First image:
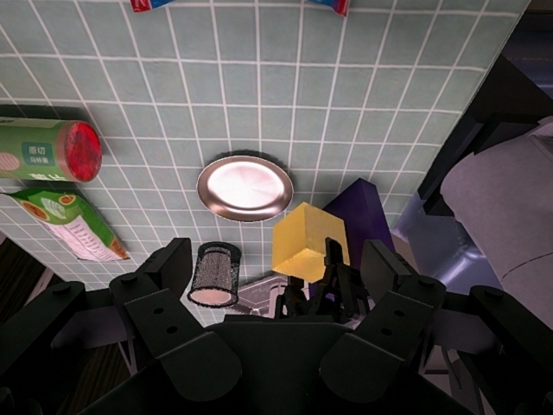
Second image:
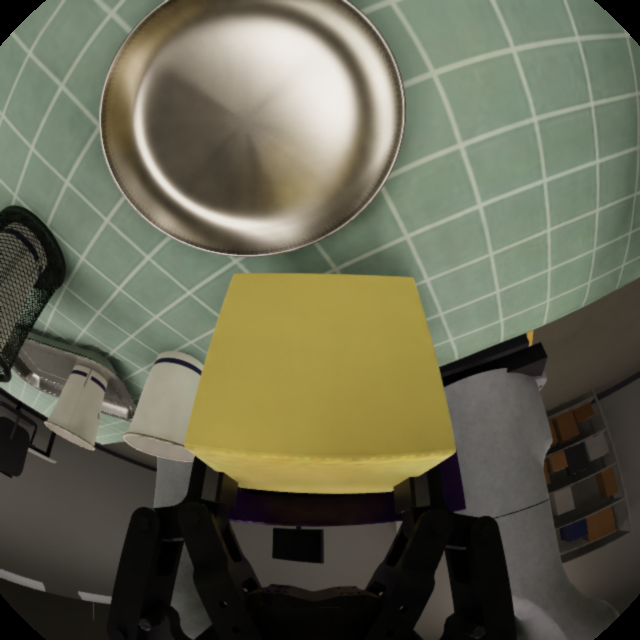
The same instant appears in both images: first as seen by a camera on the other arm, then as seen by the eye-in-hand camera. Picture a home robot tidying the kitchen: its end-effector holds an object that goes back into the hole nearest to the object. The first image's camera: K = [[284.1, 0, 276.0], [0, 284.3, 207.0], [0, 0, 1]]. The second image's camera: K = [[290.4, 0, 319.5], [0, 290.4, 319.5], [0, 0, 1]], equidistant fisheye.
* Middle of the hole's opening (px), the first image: (331, 254)
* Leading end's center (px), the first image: (327, 252)
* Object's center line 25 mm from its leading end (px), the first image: (314, 246)
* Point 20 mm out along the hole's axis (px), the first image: (320, 250)
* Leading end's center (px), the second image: (317, 427)
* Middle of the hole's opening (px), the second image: (312, 432)
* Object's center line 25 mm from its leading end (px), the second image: (318, 407)
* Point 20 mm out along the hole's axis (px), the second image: (309, 418)
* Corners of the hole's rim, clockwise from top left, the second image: (251, 377), (374, 374), (386, 492), (239, 492)
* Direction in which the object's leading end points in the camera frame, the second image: [-0.03, 0.66, 0.75]
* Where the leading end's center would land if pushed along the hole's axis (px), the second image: (317, 433)
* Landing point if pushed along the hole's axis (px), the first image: (333, 253)

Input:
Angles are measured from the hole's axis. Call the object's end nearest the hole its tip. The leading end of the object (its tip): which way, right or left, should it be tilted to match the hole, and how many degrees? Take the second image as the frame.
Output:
Right, 4°

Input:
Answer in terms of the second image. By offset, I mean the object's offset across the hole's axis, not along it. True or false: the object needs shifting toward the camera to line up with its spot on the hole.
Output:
False

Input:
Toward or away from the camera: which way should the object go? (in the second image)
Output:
Away from the camera

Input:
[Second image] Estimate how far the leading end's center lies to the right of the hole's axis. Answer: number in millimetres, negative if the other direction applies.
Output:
3.0

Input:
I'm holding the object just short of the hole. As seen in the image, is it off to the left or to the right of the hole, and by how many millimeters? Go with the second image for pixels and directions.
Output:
To the right, 3.0 mm

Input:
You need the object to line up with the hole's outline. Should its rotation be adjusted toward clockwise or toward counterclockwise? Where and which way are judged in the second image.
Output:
It should be adjusted toward counterclockwise.

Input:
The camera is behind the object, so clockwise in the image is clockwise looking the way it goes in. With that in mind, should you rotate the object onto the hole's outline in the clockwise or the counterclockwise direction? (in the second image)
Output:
Rotate it in the counterclockwise direction.

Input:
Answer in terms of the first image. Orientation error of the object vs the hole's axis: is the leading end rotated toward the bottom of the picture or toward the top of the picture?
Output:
Down

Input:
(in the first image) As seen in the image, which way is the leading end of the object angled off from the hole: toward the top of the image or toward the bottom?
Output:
bottom

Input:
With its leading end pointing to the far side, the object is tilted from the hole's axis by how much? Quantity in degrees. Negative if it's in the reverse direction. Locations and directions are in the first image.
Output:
3

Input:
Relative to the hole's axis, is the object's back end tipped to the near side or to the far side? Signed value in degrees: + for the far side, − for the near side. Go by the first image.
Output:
-3
